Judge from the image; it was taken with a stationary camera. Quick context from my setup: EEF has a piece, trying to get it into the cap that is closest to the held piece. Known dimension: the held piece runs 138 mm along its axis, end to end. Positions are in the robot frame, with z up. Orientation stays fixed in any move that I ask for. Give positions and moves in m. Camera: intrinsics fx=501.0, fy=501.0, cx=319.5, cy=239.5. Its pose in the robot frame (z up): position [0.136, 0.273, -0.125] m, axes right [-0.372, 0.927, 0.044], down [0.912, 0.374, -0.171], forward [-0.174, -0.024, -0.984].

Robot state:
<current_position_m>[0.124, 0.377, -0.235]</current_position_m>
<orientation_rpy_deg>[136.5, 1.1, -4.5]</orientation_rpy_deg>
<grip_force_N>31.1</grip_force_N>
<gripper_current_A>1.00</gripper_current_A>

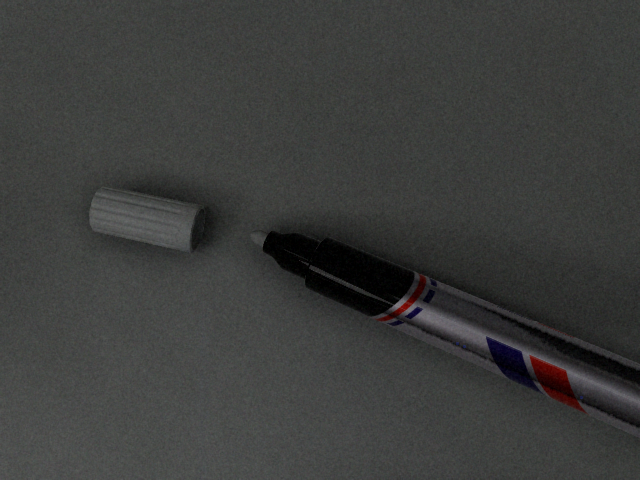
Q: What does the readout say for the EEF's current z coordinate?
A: -0.235 m
